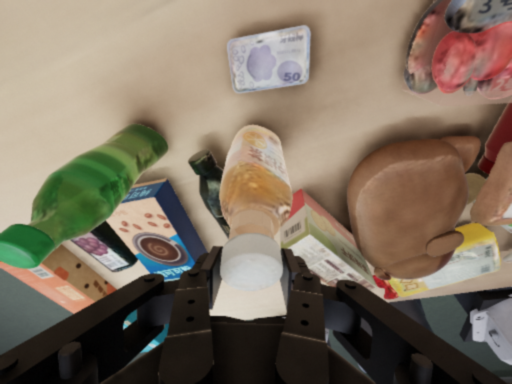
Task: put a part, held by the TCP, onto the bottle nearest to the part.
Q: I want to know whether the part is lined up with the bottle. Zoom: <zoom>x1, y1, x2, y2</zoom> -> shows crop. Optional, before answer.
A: <zoom>190, 180, 290, 280</zoom>
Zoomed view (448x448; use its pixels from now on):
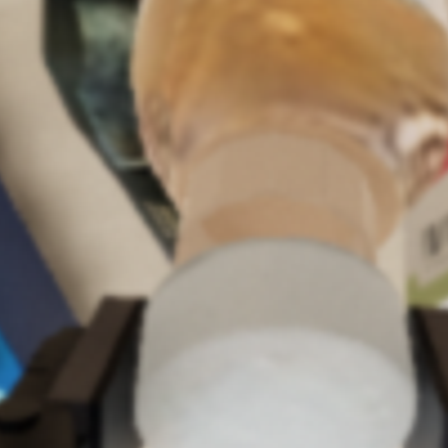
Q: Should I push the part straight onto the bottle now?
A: No. Tilt the part's rear end 5 degrees to the left, pivoting on its leading end. Shift the part 4 mm away from the viewer. Then push it straight on.
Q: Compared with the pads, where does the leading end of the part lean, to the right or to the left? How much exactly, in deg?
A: 4 degrees left
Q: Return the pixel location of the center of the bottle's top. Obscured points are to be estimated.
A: (275, 264)
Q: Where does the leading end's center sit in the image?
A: (273, 324)
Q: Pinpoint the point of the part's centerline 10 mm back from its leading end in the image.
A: (275, 381)
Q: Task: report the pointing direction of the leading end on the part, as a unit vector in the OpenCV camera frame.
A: [-0.04, -0.59, 0.81]
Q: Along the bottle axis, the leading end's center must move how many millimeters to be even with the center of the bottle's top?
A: 15 mm
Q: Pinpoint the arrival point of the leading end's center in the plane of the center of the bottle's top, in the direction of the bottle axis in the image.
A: (279, 248)
